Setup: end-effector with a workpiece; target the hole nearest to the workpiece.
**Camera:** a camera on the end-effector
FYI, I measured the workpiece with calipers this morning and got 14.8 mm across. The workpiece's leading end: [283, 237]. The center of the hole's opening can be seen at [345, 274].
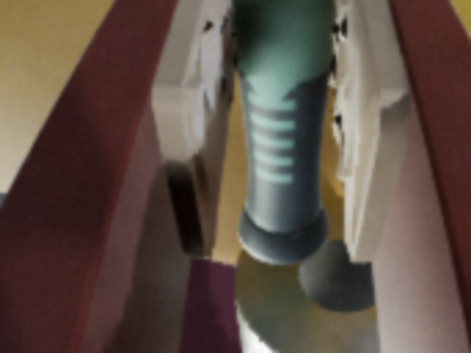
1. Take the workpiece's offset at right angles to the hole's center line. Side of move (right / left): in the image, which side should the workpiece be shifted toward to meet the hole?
Right

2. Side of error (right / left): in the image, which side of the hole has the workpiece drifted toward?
Left

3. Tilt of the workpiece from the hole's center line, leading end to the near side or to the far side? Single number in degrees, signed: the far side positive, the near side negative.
-3

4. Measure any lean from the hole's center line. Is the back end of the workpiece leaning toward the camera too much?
No

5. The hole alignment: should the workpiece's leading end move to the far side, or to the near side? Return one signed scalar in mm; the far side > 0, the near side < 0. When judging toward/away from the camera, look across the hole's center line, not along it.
-0.7
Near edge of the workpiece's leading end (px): [279, 269]
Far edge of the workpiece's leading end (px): [287, 209]
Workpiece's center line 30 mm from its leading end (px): [284, 96]
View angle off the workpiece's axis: 39 degrees
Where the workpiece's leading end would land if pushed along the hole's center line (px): [283, 267]
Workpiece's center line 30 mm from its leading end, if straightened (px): [283, 102]
